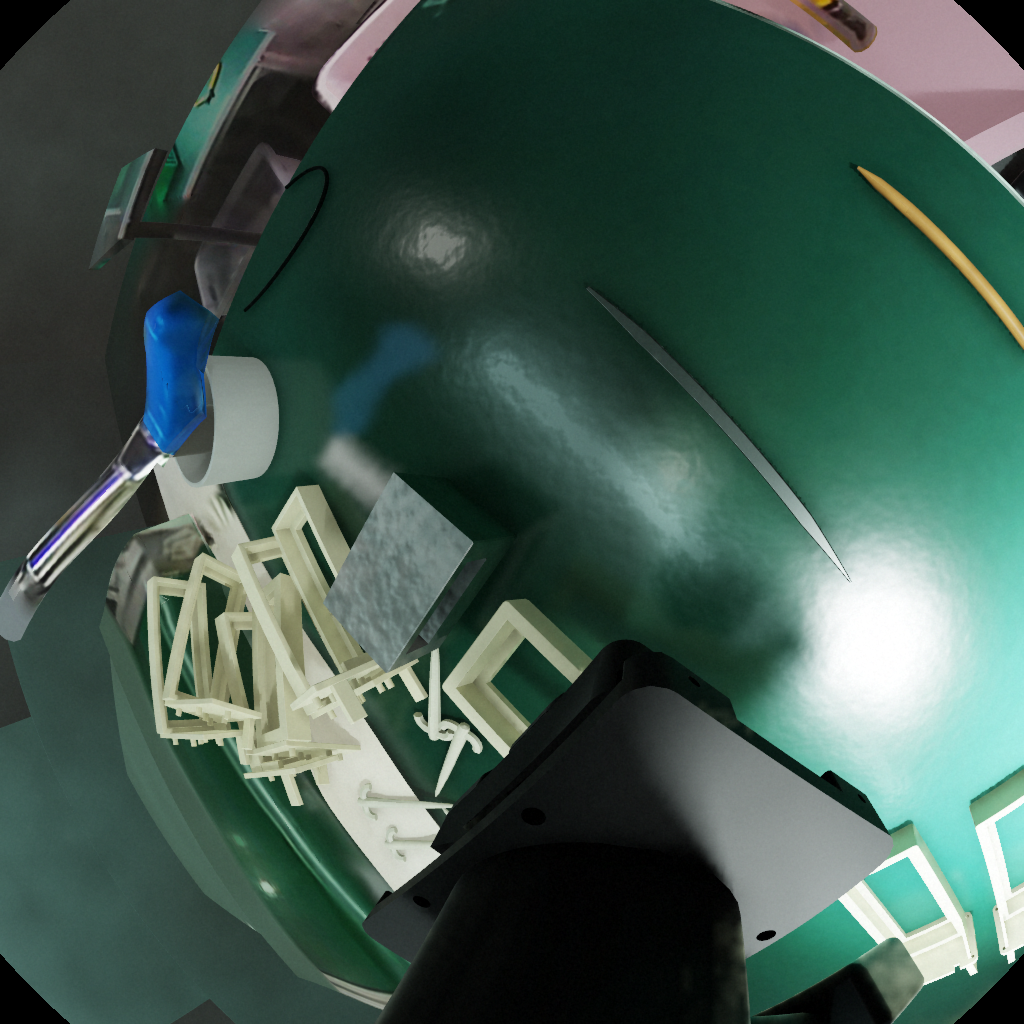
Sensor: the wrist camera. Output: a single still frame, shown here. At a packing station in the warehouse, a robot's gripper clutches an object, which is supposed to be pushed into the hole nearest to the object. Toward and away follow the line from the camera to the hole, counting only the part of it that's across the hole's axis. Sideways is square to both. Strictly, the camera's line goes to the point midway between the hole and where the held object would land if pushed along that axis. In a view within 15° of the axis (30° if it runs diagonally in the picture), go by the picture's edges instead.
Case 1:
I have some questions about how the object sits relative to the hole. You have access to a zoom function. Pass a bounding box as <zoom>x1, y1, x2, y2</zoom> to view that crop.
<zoom>400, 490, 680, 770</zoom>
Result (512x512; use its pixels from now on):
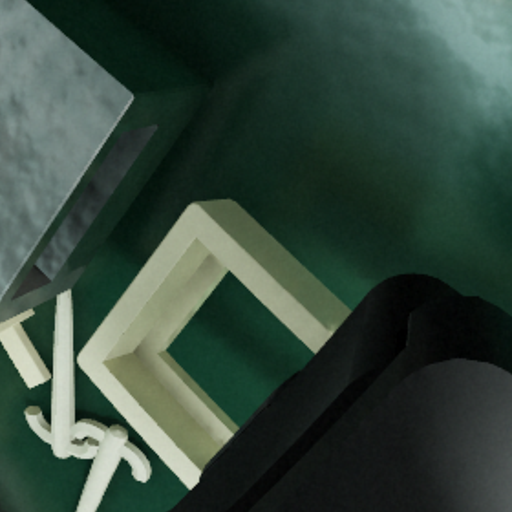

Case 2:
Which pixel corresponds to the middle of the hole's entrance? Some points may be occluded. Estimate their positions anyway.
(83, 214)

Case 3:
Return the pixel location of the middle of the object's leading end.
(150, 280)

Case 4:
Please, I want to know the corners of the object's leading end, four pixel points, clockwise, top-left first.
(192, 198), (229, 195), (114, 347), (73, 359)

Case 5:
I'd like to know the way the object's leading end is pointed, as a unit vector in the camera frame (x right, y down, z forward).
[-0.67, -0.58, 0.47]

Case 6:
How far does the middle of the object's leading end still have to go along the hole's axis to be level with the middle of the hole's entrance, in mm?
22.5 mm

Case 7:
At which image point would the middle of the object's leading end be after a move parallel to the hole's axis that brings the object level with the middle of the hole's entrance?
(81, 217)

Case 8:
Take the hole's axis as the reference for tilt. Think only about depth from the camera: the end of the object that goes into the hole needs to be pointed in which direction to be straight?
Toward the camera

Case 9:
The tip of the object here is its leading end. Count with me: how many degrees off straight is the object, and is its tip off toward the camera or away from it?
10 degrees, away from the camera.

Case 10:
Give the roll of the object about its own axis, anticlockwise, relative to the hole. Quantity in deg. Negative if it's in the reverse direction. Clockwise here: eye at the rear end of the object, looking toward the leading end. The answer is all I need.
-1

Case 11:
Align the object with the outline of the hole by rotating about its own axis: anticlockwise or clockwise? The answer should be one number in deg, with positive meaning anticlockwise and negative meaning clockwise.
1

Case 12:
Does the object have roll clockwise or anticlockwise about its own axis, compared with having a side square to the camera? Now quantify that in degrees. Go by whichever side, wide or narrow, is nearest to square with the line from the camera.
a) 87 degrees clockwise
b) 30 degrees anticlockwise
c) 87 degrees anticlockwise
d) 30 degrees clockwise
b
